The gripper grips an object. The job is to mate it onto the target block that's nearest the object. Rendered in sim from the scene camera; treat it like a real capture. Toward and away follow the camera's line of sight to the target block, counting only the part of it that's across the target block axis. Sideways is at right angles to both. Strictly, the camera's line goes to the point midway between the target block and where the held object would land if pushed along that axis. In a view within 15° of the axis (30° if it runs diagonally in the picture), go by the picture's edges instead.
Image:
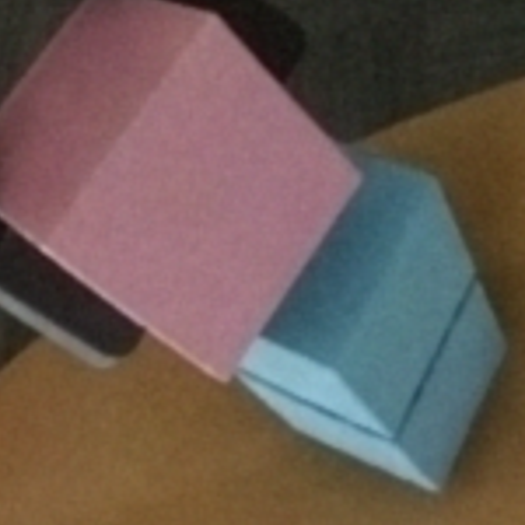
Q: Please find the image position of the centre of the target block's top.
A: [290, 230]
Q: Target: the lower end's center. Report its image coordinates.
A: [229, 243]
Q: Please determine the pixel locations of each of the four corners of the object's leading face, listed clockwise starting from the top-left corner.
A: [234, 124], [367, 175], [228, 386], [111, 302]
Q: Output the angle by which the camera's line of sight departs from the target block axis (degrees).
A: 33
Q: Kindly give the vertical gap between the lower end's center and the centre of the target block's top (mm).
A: 7.2
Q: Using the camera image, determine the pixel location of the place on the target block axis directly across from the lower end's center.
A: [272, 205]
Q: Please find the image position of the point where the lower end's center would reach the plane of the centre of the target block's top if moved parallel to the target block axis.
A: [249, 267]
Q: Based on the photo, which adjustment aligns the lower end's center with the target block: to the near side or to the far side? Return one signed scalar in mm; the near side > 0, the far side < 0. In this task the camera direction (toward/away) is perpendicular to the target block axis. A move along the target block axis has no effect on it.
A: -0.5
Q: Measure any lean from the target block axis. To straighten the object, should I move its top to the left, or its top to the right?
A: Top to the right
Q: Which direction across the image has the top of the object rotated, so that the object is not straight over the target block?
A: Left
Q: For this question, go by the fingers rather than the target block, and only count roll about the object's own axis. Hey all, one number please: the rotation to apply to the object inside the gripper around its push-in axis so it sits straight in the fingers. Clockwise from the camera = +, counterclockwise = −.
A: -8°
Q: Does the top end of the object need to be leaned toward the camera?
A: Yes
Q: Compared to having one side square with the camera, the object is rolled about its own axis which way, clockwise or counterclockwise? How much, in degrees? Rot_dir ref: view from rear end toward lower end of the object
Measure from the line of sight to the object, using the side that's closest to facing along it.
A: 8° counterclockwise
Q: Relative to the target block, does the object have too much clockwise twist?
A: Yes.
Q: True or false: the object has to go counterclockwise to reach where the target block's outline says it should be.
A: True.
